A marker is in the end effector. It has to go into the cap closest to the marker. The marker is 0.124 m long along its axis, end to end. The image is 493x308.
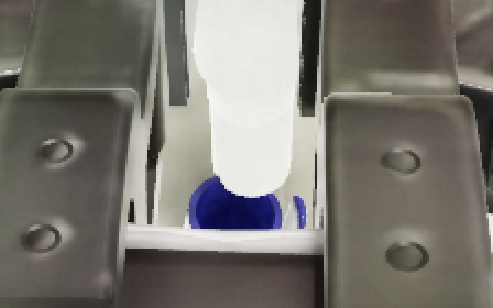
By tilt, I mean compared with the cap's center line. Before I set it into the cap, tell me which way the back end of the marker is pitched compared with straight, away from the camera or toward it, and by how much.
Toward the camera by 3°

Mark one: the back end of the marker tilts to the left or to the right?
left

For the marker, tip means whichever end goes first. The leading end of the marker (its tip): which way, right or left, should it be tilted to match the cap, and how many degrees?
Left, 8°

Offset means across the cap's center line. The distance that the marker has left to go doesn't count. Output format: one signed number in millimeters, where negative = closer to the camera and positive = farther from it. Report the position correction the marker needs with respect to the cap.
1.8

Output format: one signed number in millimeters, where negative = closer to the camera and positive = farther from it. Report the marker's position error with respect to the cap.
-1.8
